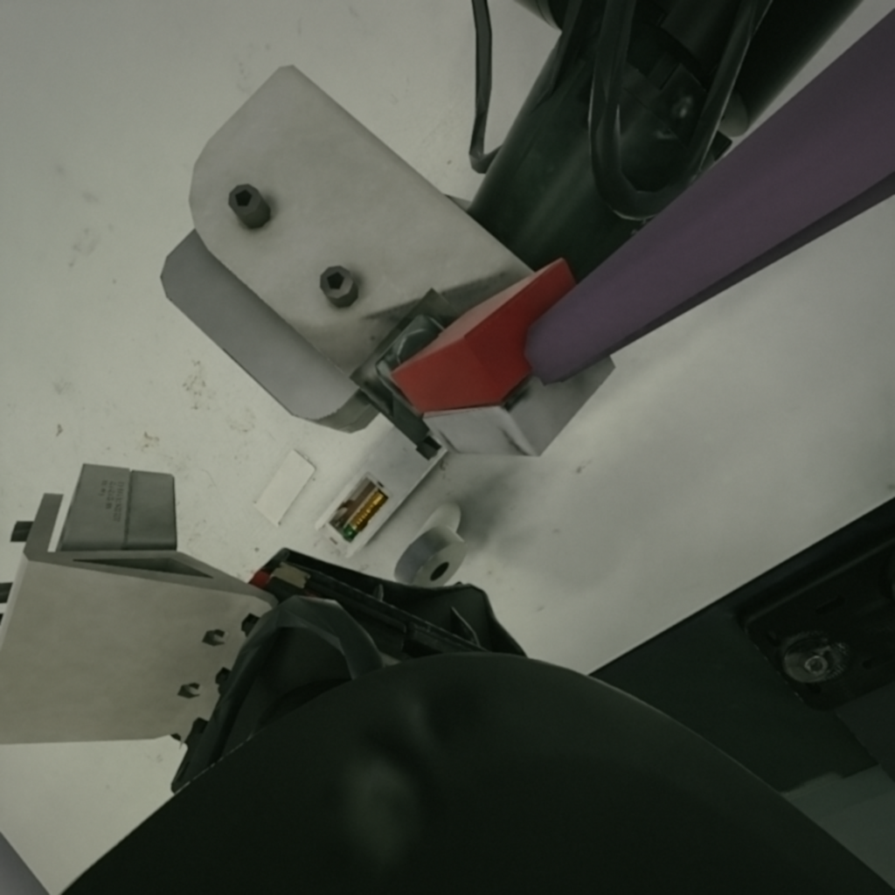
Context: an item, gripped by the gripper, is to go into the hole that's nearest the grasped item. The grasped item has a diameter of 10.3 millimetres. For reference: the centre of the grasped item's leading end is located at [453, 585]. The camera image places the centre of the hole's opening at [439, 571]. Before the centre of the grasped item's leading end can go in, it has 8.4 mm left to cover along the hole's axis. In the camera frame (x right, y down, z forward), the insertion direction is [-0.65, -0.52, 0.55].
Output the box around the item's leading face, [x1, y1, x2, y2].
[446, 579, 459, 592]

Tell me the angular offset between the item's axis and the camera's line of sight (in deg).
72 deg

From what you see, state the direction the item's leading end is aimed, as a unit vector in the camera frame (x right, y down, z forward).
[-0.66, -0.52, 0.54]

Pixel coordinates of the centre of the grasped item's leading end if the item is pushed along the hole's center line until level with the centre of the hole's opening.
[443, 575]

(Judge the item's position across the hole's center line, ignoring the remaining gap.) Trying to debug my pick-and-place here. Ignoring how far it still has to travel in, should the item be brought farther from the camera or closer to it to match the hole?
Closer

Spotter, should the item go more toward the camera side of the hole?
Yes

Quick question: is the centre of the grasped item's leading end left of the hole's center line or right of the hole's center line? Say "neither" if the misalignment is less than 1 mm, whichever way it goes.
neither
